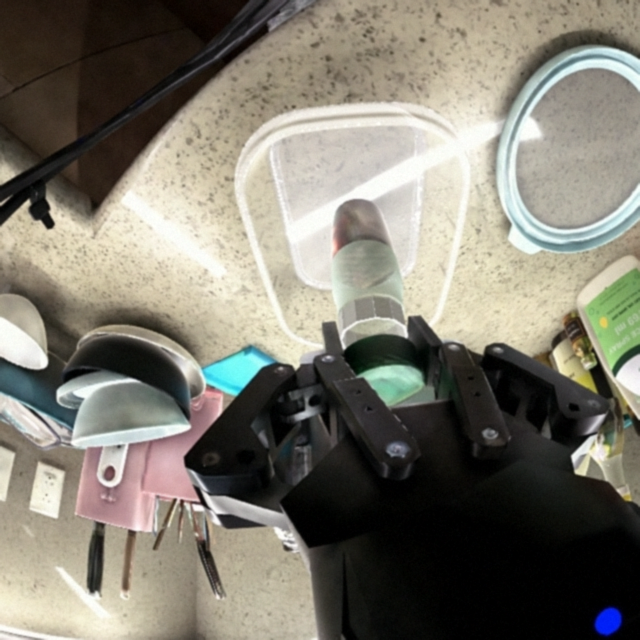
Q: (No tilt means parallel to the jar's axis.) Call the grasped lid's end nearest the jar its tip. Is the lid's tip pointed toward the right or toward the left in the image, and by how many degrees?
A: Toward the left, 4°

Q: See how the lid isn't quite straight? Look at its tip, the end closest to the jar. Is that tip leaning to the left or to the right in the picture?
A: Left

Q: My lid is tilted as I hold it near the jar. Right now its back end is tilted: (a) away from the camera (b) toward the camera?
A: b

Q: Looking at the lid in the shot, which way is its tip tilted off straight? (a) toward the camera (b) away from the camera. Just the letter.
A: b

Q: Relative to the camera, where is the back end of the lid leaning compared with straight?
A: Toward the camera
